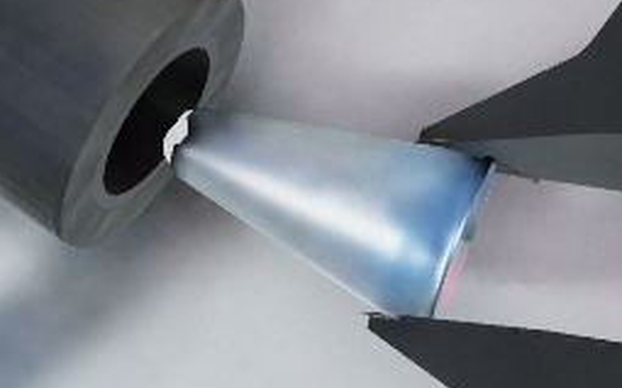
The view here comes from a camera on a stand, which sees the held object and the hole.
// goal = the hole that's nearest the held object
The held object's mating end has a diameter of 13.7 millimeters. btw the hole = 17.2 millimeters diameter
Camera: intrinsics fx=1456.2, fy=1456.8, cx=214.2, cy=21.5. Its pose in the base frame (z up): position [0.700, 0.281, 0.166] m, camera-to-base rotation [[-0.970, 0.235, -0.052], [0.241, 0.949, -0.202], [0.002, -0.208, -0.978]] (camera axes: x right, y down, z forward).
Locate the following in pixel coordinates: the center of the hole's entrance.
(157, 122)

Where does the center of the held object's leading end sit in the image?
(170, 133)

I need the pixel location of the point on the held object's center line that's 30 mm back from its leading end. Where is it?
(456, 247)

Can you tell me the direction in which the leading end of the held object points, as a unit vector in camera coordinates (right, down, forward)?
[-0.90, -0.33, 0.27]

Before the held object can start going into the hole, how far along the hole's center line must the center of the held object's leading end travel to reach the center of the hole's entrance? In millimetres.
1.7 mm

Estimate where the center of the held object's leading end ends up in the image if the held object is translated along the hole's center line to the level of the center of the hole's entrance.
(156, 124)

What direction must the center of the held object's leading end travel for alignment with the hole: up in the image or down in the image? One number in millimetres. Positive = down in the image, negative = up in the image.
-0.3

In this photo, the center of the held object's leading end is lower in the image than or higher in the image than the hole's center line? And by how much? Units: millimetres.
Lower, 0.3 mm

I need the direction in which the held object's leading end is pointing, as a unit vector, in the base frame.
[0.78, -0.59, -0.20]

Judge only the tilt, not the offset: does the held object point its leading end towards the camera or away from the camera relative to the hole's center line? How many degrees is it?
Towards, 2.0°

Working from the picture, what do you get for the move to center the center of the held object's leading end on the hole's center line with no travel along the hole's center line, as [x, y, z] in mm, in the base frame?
[-0.2, -0.2, 0.1]

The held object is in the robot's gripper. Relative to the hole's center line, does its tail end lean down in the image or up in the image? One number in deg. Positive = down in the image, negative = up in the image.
-11.4

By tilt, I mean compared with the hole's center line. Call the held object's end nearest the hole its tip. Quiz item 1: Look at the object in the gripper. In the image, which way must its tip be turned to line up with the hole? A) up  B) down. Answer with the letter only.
A

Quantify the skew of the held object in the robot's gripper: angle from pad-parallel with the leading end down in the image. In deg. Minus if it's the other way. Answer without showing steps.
-6.3

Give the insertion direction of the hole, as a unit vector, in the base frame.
[0.64, -0.73, -0.22]
